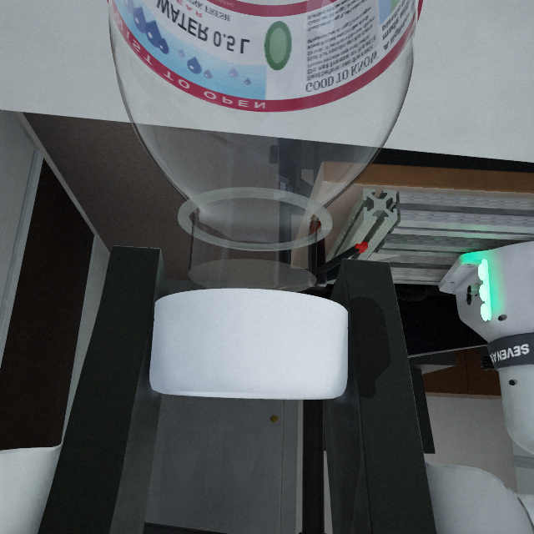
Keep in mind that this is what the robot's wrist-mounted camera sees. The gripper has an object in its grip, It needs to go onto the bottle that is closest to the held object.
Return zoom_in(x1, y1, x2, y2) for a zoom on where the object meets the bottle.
zoom_in(140, 150, 440, 450)
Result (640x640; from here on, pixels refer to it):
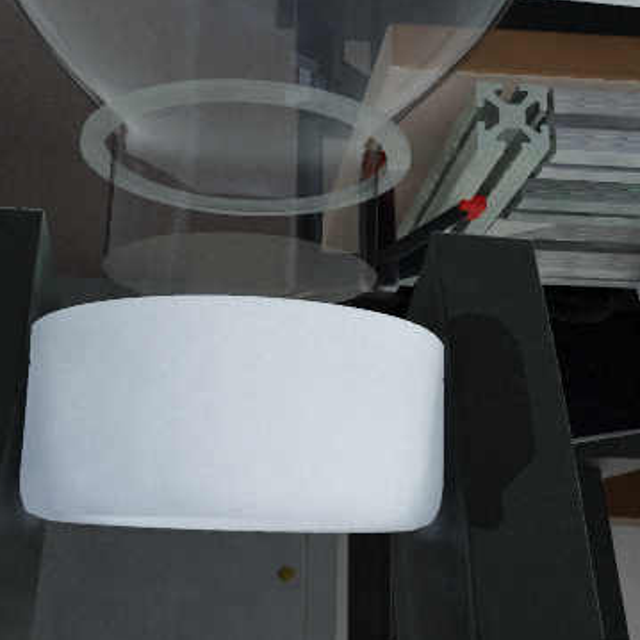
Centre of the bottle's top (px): (239, 275)
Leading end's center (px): (236, 345)
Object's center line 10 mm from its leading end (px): (230, 496)
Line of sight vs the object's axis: 78°
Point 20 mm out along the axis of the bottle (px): (226, 528)
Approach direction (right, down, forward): [0.04, -0.95, 0.30]
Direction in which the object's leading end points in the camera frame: [0.03, -0.96, 0.29]
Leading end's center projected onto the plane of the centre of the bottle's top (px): (242, 227)
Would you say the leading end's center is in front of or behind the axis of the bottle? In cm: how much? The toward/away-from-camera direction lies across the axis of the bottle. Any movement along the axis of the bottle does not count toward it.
In front, 1.23 cm
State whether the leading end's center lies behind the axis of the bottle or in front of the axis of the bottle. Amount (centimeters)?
In front, 1.23 cm
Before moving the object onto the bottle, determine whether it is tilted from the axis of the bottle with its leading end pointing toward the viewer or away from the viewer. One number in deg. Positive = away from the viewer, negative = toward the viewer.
-1
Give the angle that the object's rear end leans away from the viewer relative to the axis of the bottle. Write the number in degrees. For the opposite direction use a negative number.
1
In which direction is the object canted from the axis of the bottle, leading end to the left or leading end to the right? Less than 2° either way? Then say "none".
none
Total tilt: 1°
